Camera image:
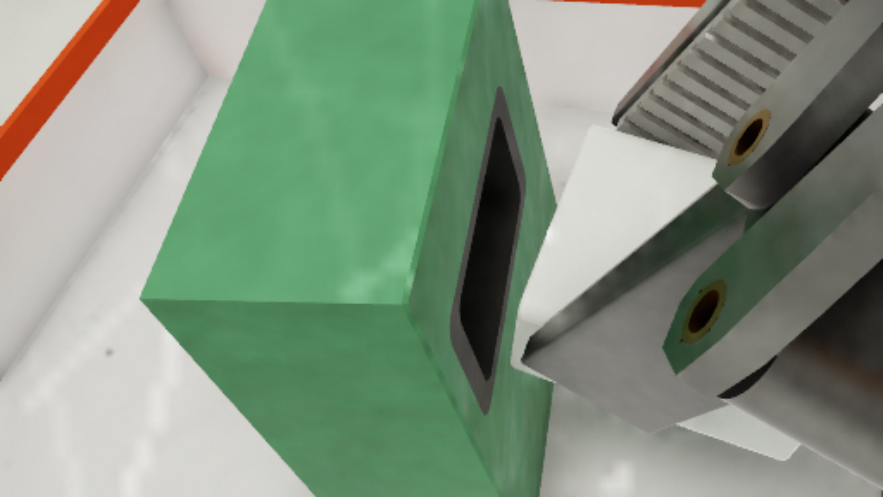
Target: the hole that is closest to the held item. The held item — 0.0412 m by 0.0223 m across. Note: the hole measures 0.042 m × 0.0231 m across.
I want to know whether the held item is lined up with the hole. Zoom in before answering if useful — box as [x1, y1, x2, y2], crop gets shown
[340, 0, 790, 450]
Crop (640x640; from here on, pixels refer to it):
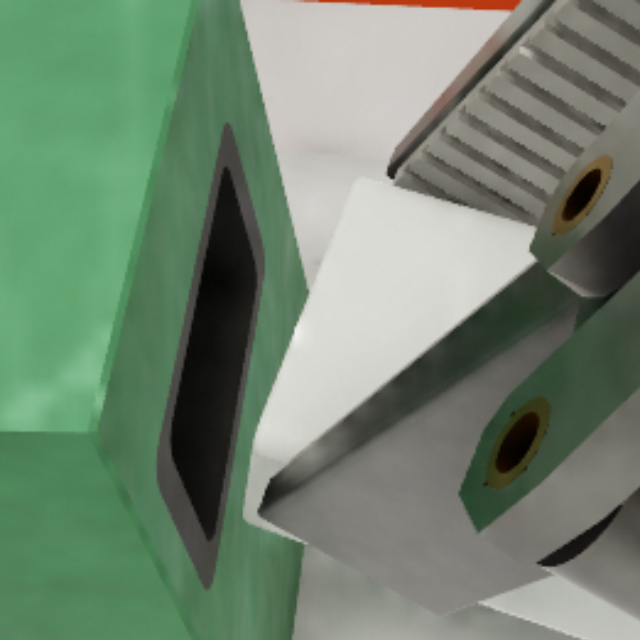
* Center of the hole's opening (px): (218, 350)
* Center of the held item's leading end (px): (298, 345)
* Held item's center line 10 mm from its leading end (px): (378, 370)
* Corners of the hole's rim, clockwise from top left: (225, 155), (258, 275), (211, 551), (166, 446)
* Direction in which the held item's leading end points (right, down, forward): [-0.93, -0.30, 0.19]
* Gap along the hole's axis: 8.7 mm
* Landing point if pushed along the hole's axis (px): (228, 345)

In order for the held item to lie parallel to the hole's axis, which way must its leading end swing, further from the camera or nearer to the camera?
Further

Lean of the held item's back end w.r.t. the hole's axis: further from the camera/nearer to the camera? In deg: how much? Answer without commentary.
5.8 degrees further

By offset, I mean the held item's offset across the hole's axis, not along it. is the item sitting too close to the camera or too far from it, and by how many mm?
too far from the camera, 5.0 mm

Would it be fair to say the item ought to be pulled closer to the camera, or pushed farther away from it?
pulled

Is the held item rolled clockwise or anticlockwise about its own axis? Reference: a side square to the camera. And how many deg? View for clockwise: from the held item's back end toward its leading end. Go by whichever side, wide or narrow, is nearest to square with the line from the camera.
34.0 degrees clockwise

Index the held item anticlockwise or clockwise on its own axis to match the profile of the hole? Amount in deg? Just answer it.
0.2 degrees anticlockwise

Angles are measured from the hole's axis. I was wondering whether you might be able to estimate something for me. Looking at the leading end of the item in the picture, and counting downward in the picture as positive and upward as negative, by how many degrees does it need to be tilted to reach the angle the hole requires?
+17.5°

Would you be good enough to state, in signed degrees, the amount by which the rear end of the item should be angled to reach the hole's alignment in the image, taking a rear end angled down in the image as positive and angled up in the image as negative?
-17.5°
